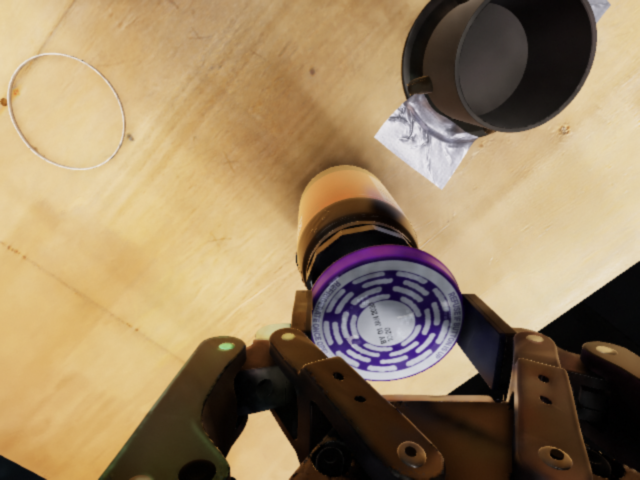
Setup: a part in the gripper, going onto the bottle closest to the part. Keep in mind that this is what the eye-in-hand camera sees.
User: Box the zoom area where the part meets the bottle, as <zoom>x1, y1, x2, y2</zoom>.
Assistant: <zoom>260, 150, 500, 390</zoom>
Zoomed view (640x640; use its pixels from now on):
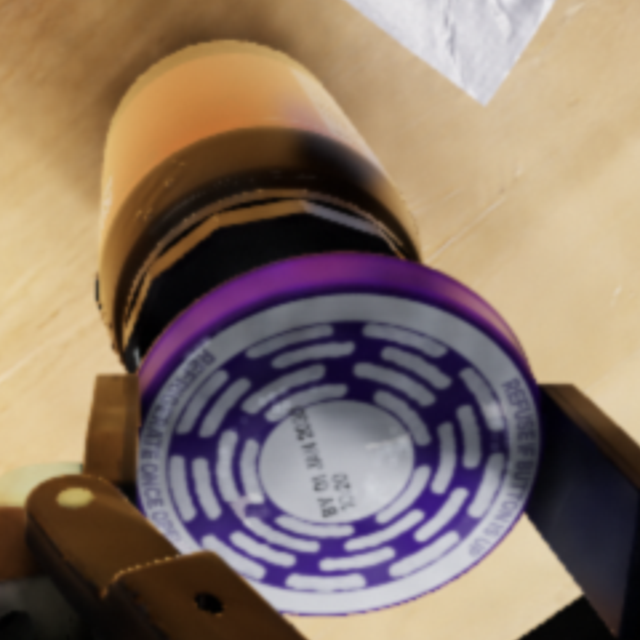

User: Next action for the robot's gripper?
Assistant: Tilt the part's rear end 3 degrees right and 4 degrees toward the camera, pivoting on its leading end. Move the part 3.5 mm left. Then push it straight on.
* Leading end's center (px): (327, 431)
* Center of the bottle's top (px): (283, 360)
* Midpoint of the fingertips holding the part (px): (321, 416)
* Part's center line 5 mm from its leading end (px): (332, 450)
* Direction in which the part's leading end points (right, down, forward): [-0.01, -0.45, 0.89]
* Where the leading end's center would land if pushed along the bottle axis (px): (301, 353)
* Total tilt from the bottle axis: 5 degrees
